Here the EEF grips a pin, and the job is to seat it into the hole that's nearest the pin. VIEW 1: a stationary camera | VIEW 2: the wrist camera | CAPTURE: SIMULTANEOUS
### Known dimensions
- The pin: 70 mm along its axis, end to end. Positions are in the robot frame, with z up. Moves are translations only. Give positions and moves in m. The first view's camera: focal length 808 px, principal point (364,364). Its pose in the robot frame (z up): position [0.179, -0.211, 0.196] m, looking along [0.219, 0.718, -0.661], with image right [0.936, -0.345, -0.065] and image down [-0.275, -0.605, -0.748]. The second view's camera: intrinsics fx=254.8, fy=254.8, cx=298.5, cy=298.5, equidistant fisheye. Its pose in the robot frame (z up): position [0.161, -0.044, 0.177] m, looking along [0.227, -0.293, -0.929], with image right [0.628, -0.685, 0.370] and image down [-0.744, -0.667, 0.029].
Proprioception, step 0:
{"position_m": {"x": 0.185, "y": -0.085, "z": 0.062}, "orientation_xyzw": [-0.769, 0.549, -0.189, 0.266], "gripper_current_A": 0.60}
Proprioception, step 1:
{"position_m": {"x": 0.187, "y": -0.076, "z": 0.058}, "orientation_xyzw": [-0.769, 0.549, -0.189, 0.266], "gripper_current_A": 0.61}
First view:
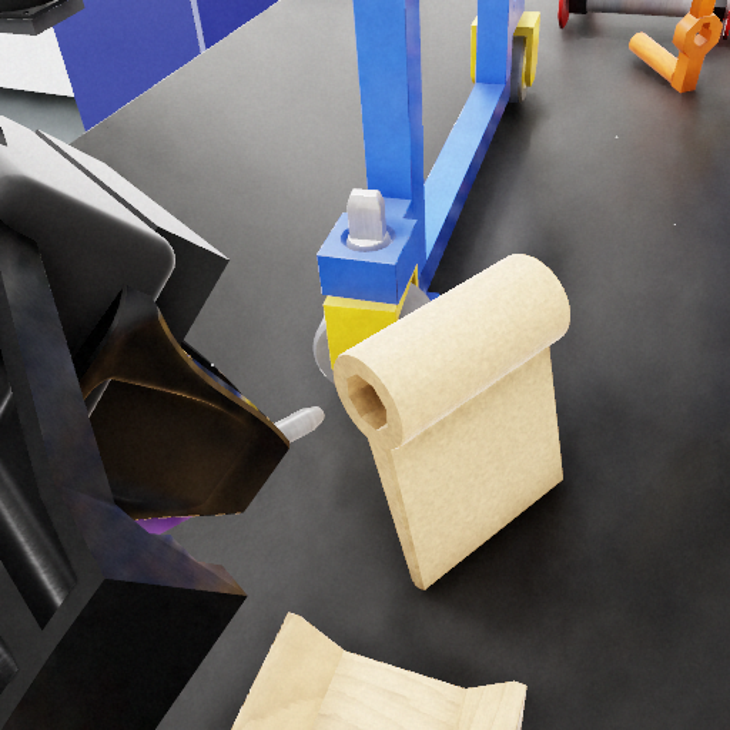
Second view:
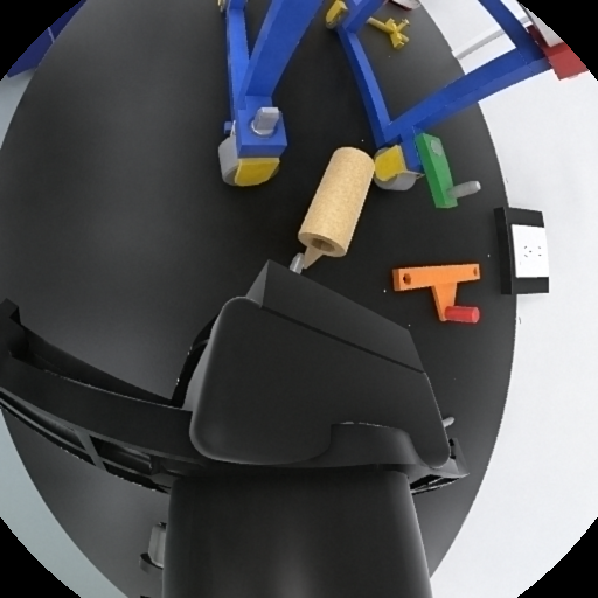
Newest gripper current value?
0.61 A

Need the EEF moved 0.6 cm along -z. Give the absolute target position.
{"x": 0.187, "y": -0.076, "z": 0.052}
